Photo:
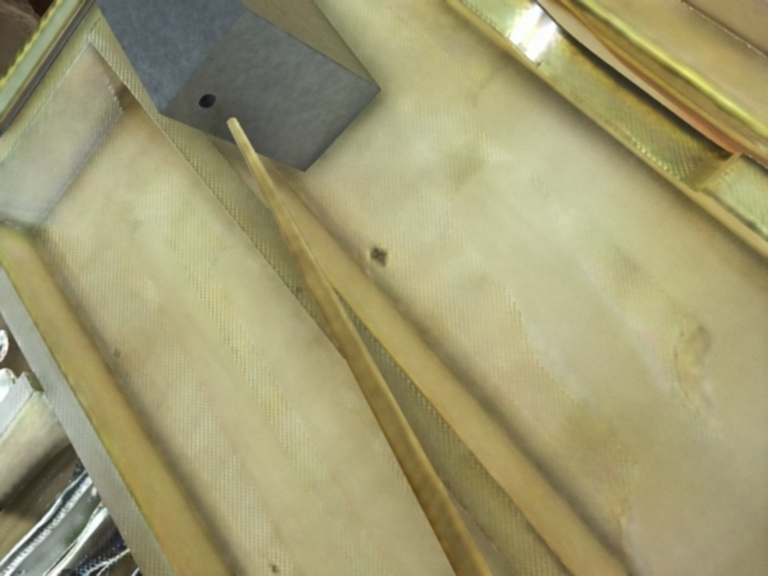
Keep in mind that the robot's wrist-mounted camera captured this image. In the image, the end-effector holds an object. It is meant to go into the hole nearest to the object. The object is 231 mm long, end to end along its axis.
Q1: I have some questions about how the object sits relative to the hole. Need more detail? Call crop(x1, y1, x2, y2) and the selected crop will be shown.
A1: crop(160, 60, 300, 200)
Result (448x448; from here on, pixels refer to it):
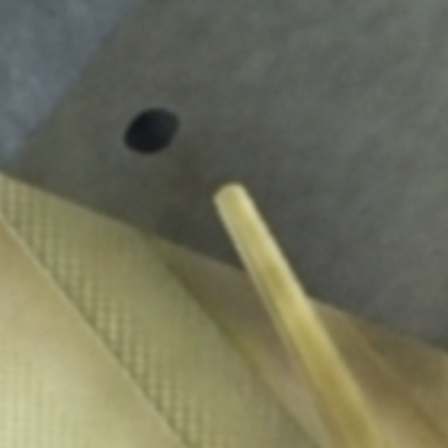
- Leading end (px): (229, 196)
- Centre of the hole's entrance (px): (151, 131)
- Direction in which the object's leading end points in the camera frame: [-0.45, -0.77, 0.45]
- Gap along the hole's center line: 10.1 mm
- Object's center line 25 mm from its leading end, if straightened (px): (346, 381)
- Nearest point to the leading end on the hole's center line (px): (195, 202)
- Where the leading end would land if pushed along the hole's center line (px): (185, 125)

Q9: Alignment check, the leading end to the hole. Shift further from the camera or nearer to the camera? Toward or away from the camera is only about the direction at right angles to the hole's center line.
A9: Nearer

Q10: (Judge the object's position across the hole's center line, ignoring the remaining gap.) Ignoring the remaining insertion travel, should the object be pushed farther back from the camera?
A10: No.

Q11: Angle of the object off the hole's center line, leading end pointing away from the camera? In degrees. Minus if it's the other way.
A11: 0

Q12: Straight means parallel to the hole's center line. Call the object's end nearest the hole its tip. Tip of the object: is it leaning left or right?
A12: Right.

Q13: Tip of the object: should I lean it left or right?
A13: Left.

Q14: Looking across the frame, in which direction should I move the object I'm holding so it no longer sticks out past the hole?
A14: To the left.

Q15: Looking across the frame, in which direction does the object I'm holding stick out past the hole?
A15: To the right.
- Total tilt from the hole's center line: 3°
